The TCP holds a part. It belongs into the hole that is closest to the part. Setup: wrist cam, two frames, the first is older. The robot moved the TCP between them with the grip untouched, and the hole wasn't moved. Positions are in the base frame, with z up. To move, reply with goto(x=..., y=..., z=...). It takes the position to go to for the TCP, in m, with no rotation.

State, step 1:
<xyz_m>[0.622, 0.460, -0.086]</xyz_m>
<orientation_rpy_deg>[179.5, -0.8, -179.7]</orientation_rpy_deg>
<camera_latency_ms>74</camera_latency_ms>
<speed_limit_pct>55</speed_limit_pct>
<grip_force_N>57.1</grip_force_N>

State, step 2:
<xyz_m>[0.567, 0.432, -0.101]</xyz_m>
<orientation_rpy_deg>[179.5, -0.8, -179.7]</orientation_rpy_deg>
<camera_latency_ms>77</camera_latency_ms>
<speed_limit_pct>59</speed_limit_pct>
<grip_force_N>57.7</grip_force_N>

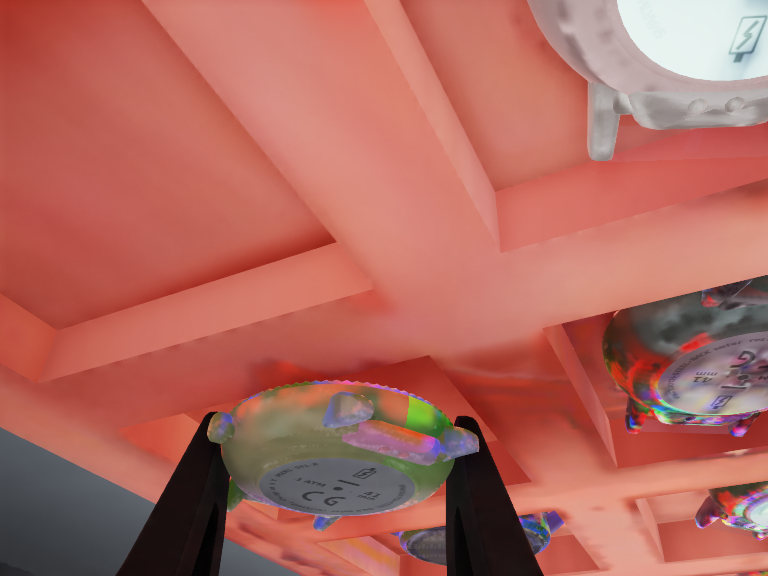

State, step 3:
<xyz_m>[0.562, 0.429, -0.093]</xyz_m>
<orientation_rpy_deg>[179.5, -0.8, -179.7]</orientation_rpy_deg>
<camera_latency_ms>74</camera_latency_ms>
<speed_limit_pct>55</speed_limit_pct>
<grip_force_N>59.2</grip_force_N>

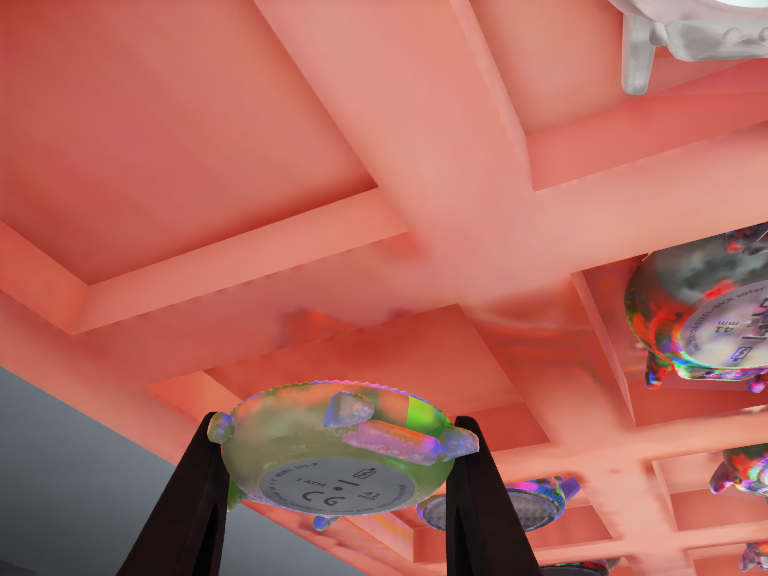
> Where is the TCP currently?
[0.562, 0.429, -0.093]

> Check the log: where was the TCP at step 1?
[0.622, 0.460, -0.086]
